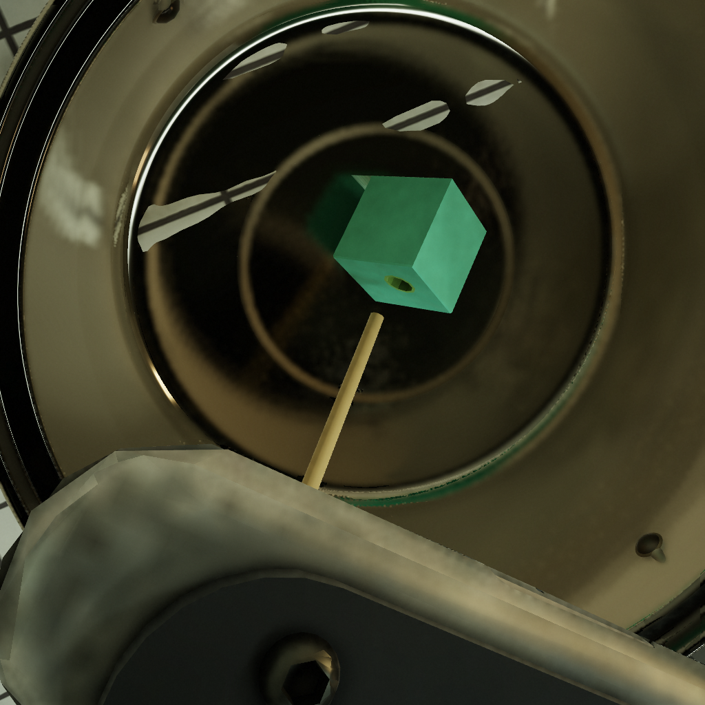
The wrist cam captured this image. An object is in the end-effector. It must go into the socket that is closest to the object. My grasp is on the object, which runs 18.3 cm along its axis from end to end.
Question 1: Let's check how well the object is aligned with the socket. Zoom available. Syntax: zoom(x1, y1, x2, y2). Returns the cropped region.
zoom(260, 210, 450, 400)
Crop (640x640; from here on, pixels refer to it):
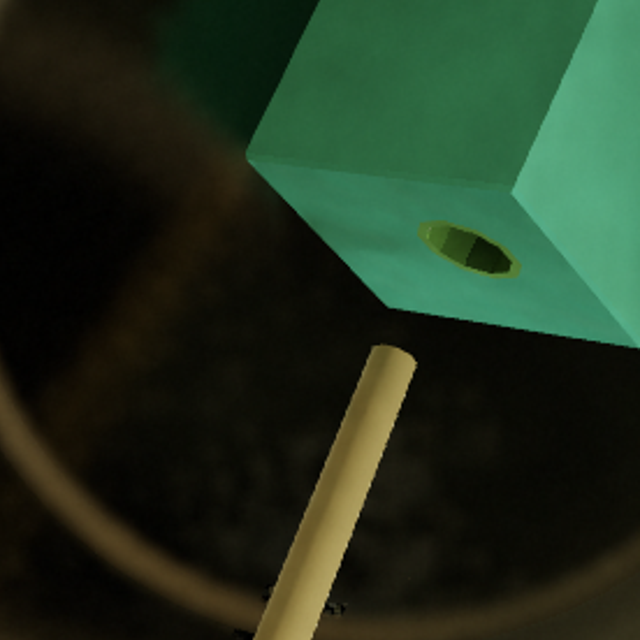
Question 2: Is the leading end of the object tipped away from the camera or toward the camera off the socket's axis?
Away
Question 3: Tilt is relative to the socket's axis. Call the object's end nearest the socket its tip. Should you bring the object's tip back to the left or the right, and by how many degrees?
The right, 2.7°
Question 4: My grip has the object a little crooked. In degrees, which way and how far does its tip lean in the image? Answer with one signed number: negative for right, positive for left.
2.7°
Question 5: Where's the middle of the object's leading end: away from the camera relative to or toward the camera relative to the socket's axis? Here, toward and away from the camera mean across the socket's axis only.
Away
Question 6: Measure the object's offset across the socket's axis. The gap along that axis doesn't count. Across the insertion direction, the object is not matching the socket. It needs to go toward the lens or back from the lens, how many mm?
Toward the lens, 1.9 mm.
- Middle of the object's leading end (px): (394, 357)
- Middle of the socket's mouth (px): (469, 250)
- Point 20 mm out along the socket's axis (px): (381, 442)
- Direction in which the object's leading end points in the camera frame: [0.35, -0.86, 0.38]
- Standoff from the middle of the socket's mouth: 11.7 mm
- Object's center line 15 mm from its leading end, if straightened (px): (327, 504)
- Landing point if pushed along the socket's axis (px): (444, 247)
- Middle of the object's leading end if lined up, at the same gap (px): (418, 361)
